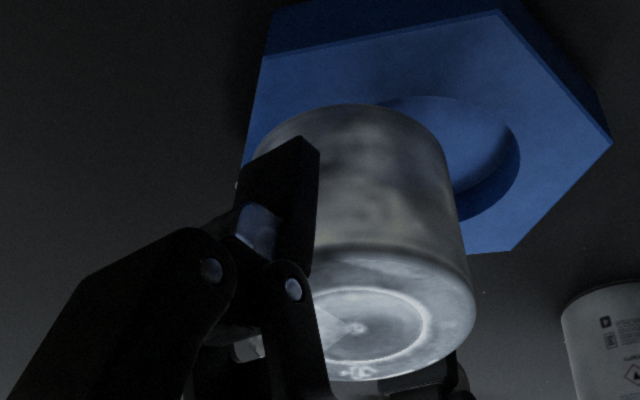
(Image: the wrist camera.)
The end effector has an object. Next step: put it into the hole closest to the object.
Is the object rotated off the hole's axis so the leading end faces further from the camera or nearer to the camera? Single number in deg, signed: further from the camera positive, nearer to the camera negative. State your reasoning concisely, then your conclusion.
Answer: If it were straight, the object would be seen about 49° from end-on
It's seen about 45° from end-on
Its back end leans 49 - 45 = 4° nearer to the camera, so its leading end points further from the camera
Answer: 4

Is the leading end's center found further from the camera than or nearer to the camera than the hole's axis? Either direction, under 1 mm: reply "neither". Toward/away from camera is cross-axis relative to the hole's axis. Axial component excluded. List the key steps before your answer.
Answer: Leading end at [340, 181], hole at [408, 171]
Gap along the axis ≈ 6.1 mm
Pushed straight in, it lands at [341, 166]
Its miss has a component of 3.7 px nearer to the camera
Scale that way ≈ 2.18 px/mm
Offset = 3.7 / 2.18 = 1.7 mm
Answer: nearer

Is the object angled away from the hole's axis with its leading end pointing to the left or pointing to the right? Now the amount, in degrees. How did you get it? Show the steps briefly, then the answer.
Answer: Leading end at [340, 181]
50 mm back along its center line: [344, 327]
If it were straight, that would be at [329, 335]
The difference has a component of 15.2 px to the right
At about 4.1 px/mm, that's 15.2 / 4.1 = 3.7 mm
Its back end leans asin(3.7 / 50) = 4° that way, so its leading end points to the left
Answer: 4° left

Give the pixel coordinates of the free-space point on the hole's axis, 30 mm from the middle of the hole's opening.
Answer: [410, 252]
